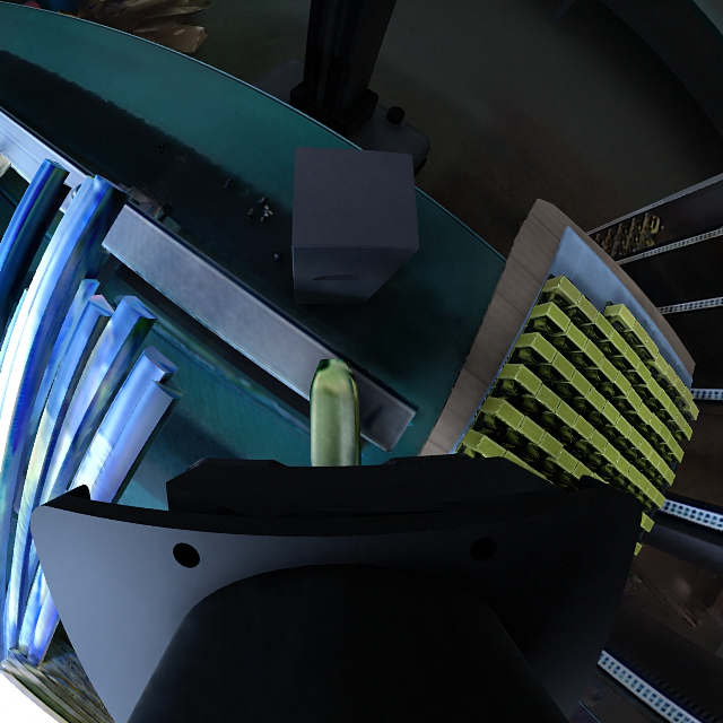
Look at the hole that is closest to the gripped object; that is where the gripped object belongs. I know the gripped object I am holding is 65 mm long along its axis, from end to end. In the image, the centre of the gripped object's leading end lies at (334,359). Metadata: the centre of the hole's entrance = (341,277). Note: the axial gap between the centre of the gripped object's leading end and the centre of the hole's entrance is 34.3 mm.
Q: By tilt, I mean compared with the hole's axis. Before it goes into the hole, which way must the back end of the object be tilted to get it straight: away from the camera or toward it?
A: The back end must be tilted 4.7° away from the camera.
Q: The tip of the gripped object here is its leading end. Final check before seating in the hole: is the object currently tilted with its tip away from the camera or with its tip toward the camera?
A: It is tilted with its tip 4.7° away from the camera.
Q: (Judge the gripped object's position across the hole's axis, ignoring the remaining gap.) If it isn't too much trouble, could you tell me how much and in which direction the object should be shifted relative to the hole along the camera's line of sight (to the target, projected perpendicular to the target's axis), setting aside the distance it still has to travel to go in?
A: 5.2 mm away from the camera
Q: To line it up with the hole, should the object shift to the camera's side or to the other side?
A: the other side
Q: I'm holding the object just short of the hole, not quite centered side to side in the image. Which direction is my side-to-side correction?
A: Rightward.
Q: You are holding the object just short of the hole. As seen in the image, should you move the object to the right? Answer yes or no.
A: Yes
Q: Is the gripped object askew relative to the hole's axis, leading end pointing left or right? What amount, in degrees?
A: right, 0.8°
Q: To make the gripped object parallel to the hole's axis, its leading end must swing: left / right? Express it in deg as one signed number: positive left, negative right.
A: +0.8
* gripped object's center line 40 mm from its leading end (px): (335,460)
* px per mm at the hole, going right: 2.4
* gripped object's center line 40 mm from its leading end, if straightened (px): (336,458)
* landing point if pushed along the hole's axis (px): (332,274)
